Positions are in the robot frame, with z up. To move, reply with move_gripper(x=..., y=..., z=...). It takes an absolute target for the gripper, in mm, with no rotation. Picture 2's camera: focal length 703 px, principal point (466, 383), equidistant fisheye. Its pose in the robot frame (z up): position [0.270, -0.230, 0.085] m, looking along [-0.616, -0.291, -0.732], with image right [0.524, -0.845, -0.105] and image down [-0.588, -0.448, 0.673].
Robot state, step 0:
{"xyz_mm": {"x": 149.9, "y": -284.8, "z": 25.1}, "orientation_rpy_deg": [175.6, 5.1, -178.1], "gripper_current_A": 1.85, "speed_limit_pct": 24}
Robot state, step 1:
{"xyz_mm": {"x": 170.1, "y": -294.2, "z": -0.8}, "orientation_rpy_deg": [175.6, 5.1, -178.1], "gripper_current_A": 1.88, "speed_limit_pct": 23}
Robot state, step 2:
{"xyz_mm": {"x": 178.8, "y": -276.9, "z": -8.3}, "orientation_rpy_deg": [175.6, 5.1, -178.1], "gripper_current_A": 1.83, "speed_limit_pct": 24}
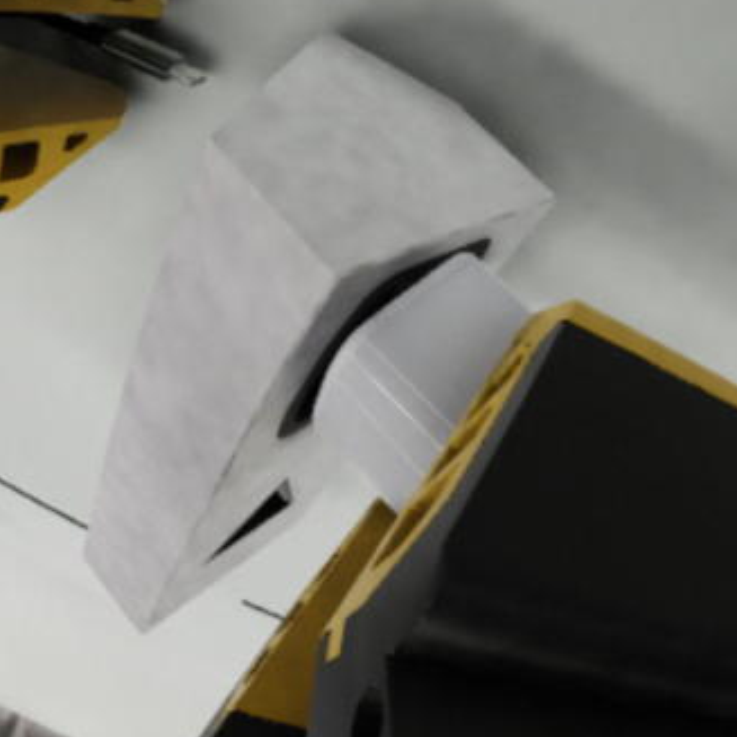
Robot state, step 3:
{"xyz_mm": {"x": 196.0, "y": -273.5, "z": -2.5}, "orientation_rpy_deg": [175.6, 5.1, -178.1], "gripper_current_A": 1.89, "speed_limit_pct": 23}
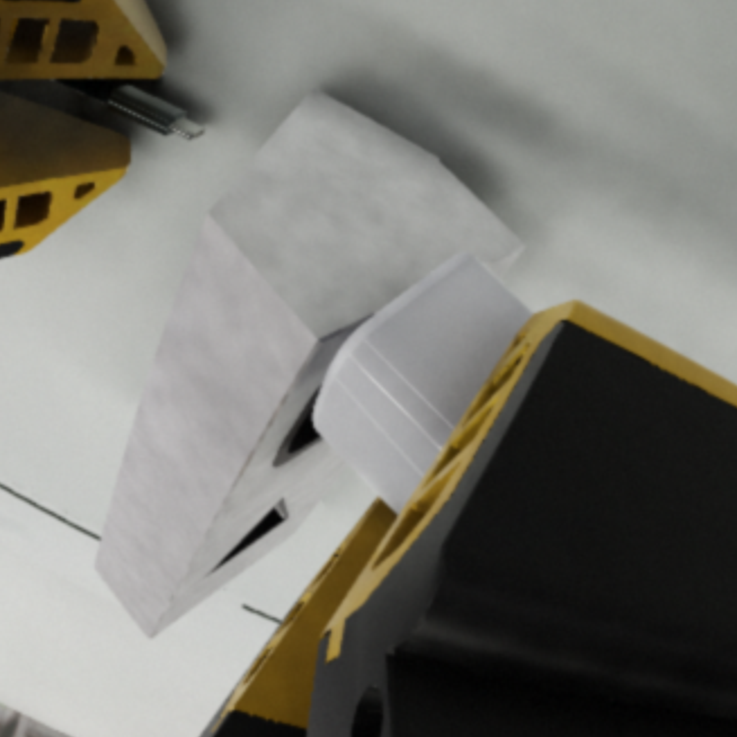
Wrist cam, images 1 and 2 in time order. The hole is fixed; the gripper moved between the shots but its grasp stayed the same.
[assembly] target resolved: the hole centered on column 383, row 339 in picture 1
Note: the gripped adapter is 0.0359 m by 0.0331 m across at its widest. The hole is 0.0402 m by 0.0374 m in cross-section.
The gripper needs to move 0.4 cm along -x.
move_gripper(x=192.0, y=-273.5, z=-2.5)
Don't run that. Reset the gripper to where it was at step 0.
move_gripper(x=149.9, y=-284.8, z=25.1)
